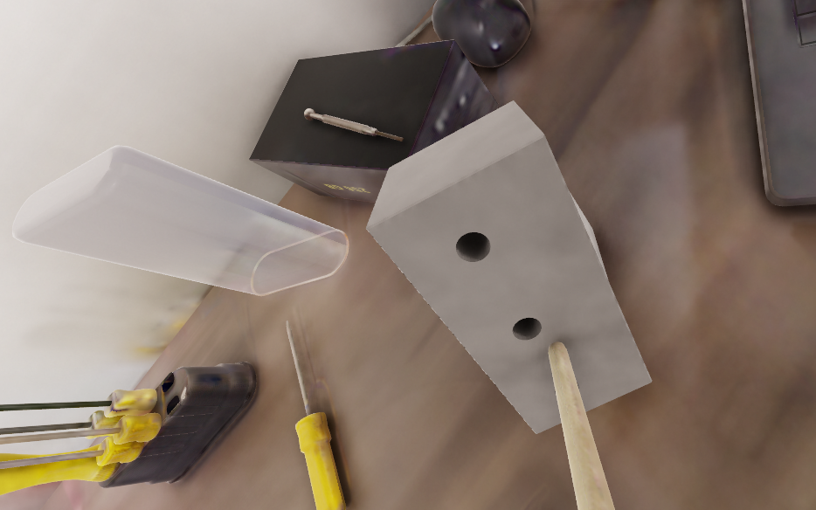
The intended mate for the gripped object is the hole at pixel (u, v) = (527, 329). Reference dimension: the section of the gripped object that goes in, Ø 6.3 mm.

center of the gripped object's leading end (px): [556, 345]
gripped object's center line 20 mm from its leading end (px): [570, 405]
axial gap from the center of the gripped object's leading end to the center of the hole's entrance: 0.5 mm
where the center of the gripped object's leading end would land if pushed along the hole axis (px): [555, 344]
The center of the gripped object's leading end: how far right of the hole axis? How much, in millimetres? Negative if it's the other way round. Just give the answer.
6.6
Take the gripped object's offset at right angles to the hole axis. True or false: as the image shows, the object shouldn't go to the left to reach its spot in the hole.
False
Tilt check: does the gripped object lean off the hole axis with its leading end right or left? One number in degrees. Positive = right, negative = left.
4
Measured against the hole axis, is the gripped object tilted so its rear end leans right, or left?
left
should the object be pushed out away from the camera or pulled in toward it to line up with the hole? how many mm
pulled in toward the camera, 9.3 mm
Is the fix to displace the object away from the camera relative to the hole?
No
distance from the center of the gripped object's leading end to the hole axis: 11.4 mm
